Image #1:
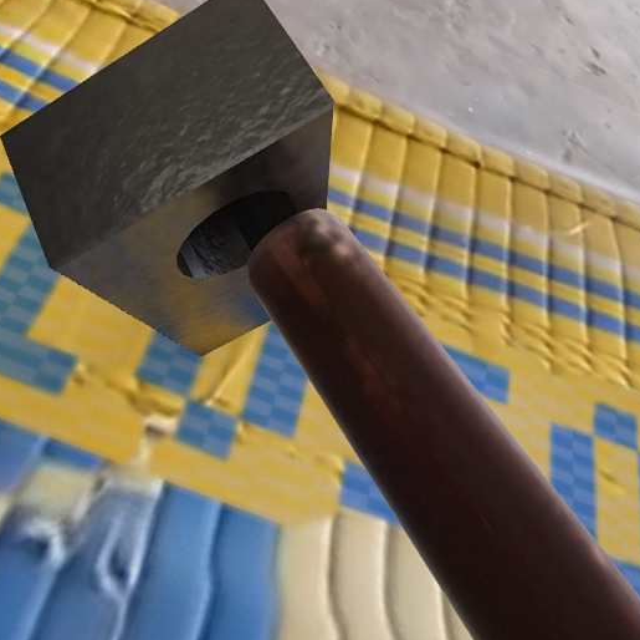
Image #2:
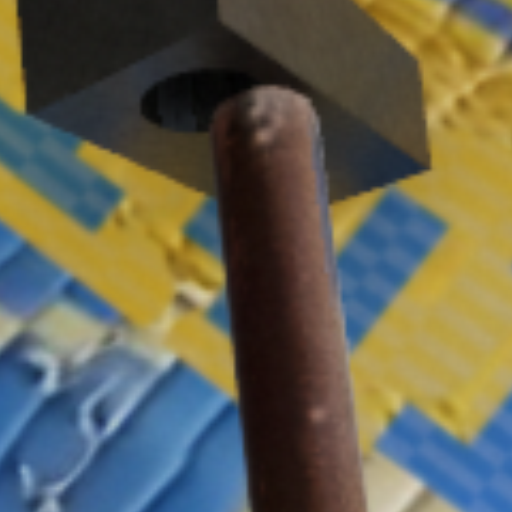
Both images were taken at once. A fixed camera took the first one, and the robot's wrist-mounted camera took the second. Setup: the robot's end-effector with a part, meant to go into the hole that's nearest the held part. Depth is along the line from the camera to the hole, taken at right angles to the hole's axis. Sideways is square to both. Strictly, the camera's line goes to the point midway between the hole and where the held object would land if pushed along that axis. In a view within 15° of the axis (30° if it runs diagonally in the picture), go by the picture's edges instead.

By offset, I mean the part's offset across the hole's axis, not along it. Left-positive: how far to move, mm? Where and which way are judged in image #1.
8.0 mm
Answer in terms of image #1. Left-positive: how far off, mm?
-8.0 mm
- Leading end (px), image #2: (262, 117)
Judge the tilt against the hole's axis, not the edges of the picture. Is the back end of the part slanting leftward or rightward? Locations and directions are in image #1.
It slants rightward.
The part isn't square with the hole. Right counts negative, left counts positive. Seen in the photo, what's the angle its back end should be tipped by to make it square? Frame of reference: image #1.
4°
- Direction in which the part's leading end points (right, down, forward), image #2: [-0.11, -0.98, 0.18]
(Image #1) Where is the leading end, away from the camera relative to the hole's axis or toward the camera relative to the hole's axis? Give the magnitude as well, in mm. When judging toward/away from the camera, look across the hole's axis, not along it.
Away, 8.0 mm
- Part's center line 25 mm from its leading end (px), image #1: (359, 347)
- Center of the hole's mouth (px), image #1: (237, 239)
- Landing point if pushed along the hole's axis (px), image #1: (281, 233)
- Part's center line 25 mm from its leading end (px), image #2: (275, 233)
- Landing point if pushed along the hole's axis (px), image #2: (260, 100)
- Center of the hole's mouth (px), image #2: (204, 103)
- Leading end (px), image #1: (289, 246)
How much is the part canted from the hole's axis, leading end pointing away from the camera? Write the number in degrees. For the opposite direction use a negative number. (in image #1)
4
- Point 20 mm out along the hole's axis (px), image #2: (213, 200)
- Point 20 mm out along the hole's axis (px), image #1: (285, 328)
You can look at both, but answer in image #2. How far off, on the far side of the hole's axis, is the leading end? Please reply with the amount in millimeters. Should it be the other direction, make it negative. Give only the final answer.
1.2
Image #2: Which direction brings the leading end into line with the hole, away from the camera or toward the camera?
Toward
